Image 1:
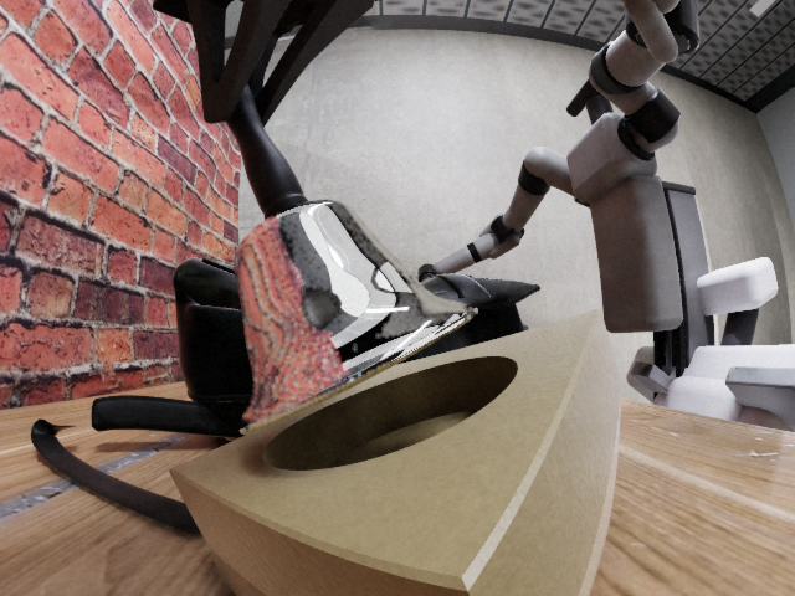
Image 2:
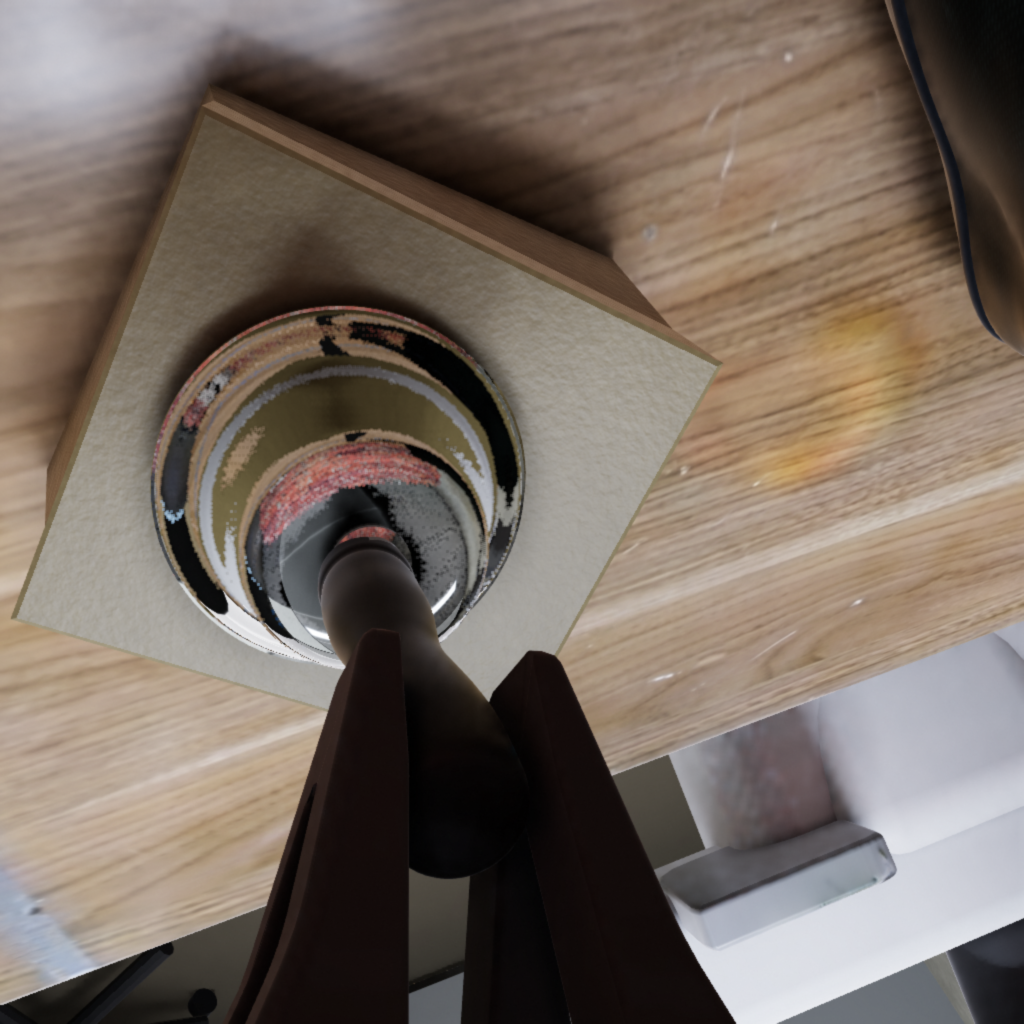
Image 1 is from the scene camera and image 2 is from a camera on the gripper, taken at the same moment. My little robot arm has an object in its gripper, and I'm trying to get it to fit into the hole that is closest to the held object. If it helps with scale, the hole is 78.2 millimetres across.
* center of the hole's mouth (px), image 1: (387, 404)
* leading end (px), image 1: (361, 376)
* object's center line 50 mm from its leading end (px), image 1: (290, 230)
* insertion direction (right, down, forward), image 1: [0.34, 0.94, -0.05]
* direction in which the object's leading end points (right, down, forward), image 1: [0.47, 0.88, -0.11]
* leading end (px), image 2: (345, 491)
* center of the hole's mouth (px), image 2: (351, 488)
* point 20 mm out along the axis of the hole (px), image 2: (357, 525)
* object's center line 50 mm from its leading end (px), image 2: (369, 564)
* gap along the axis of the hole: 11 mm
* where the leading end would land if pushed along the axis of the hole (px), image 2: (342, 472)
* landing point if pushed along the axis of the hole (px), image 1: (374, 409)
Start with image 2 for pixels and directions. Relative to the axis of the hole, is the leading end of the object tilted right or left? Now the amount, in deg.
left, 3 degrees
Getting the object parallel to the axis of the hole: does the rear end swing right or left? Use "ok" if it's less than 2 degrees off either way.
left
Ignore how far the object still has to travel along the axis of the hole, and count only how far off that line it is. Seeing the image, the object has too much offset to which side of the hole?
The left
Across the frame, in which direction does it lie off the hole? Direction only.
left
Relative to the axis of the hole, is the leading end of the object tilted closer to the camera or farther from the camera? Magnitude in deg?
farther, 8 degrees
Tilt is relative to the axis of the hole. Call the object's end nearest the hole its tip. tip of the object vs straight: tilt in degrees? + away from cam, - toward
+8°
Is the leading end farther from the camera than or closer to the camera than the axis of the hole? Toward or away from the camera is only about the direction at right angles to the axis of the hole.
closer
